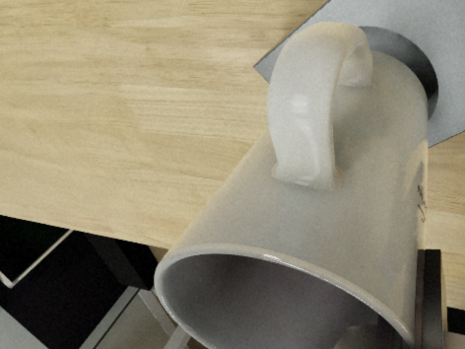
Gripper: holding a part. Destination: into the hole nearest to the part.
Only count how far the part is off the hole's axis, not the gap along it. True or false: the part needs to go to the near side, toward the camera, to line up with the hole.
True
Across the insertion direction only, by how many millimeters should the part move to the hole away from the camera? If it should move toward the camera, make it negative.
-8.6 mm
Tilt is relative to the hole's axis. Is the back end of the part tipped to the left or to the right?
right
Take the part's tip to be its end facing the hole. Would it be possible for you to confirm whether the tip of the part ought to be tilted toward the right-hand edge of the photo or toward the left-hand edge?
It ought to be tilted toward the right-hand edge.
